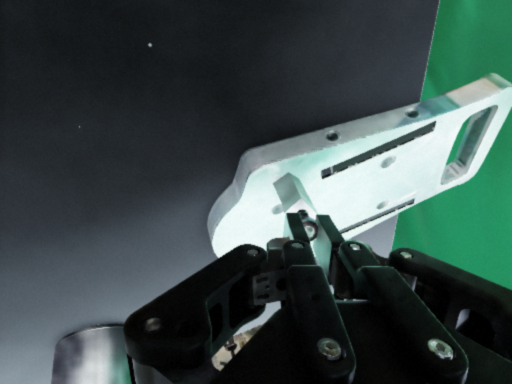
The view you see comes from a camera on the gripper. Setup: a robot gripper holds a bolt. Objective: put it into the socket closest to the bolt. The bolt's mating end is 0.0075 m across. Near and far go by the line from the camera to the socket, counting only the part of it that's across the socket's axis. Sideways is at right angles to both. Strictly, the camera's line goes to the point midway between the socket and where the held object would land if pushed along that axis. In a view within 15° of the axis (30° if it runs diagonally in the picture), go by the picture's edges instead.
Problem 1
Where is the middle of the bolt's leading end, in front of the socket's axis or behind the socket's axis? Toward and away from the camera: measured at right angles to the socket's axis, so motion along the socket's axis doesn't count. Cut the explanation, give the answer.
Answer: in front
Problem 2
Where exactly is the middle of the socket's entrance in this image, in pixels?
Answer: (302, 215)
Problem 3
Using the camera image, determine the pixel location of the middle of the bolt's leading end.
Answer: (302, 216)
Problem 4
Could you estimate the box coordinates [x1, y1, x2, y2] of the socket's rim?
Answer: [296, 209, 308, 221]
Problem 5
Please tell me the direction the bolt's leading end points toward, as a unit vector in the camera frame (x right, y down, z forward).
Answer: [0.02, -0.25, 0.97]
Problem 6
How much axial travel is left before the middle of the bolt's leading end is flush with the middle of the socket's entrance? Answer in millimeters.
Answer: 14.7 mm
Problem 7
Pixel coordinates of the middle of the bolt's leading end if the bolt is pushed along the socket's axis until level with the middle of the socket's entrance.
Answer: (299, 209)
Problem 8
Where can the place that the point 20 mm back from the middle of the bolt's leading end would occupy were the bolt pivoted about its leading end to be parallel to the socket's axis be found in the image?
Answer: (307, 229)
